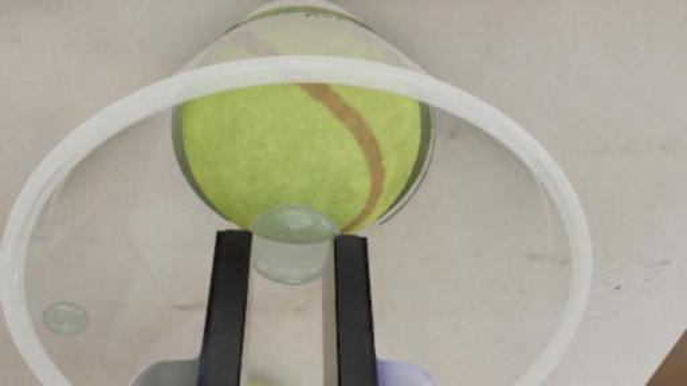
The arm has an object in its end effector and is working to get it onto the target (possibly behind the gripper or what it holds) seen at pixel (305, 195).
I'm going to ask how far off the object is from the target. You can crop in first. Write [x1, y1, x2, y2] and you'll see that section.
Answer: [180, 120, 350, 290]
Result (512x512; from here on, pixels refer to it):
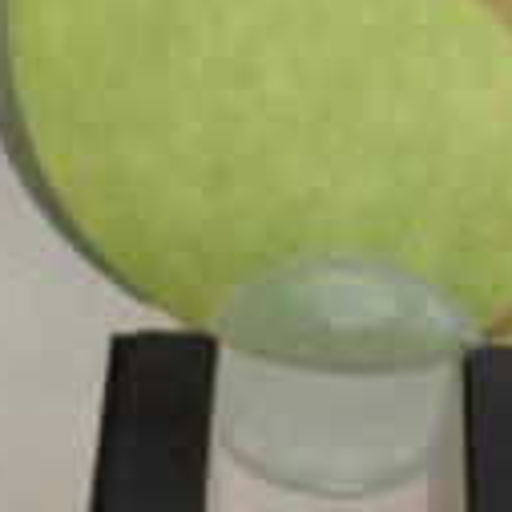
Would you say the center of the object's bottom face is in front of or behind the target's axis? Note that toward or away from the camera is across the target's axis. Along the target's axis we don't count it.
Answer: Behind
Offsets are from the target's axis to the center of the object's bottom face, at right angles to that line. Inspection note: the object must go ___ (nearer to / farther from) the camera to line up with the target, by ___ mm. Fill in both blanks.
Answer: Nearer to, 4.6 mm
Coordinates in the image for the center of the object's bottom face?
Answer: (341, 352)
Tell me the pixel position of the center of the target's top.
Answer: (378, 227)
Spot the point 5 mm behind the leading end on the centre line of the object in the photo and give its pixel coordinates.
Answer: (341, 398)
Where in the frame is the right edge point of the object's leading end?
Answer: (477, 349)
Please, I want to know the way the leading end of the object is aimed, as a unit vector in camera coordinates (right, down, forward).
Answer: [-0.08, -0.57, 0.82]
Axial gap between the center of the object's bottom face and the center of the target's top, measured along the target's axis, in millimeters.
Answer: 9.1 mm
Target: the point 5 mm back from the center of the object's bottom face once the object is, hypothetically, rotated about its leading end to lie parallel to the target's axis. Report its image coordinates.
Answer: (341, 398)
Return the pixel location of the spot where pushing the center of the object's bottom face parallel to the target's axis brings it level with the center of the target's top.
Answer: (341, 276)
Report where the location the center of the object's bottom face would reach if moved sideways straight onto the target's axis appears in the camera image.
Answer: (380, 301)
